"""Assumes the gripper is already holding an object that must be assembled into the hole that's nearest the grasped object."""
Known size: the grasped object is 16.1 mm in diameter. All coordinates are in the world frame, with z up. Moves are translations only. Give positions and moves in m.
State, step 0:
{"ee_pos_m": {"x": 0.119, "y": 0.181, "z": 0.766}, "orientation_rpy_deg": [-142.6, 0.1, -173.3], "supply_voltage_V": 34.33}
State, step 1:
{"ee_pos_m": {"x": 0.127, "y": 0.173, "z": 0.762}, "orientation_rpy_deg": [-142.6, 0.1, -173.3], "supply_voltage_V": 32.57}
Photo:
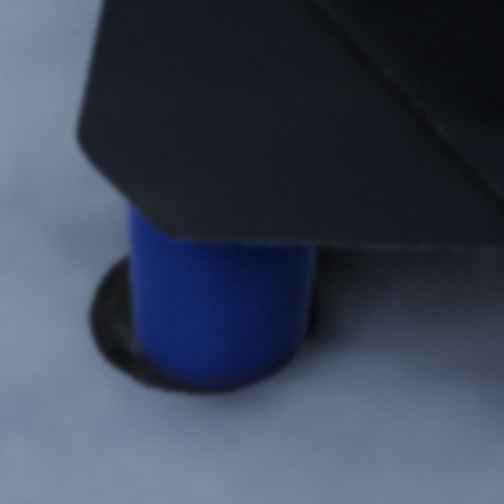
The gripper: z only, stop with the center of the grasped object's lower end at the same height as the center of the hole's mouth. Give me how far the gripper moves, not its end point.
{"x": 0.000, "y": 0.000, "z": -0.001}

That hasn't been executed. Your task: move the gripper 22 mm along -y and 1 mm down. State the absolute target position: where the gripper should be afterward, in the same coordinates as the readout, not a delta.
{"x": 0.127, "y": 0.151, "z": 0.761}
